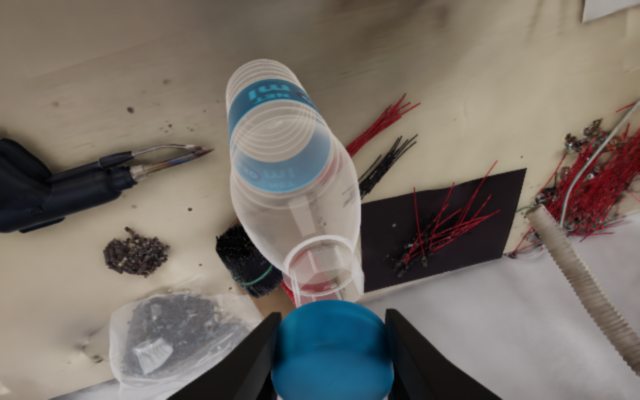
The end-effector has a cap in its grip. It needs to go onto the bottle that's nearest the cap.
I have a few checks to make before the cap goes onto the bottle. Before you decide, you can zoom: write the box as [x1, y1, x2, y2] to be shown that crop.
[190, 190, 400, 400]
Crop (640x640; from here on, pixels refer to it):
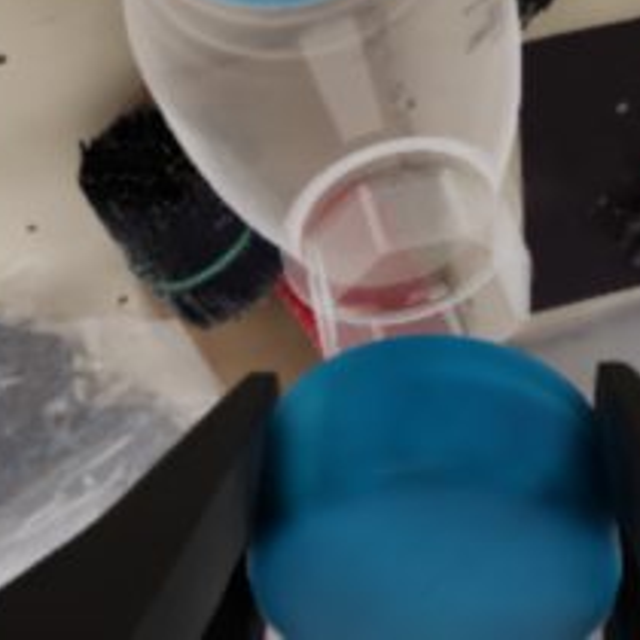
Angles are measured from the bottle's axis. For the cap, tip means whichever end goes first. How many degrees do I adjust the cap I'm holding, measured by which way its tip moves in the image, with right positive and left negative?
-13°
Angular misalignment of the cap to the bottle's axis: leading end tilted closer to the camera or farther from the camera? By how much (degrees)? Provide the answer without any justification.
Farther, 8°
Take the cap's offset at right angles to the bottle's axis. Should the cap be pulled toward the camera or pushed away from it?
pushed
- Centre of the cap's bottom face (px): [432, 455]
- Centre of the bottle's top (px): [428, 312]
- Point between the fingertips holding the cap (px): [434, 418]
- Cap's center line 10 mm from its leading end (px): [433, 549]
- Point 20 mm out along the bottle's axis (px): [477, 458]
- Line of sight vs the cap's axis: 51°
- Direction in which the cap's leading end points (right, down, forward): [0.02, -0.50, 0.87]
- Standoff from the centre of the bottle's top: 23 mm
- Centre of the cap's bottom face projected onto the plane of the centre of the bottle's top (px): [379, 277]
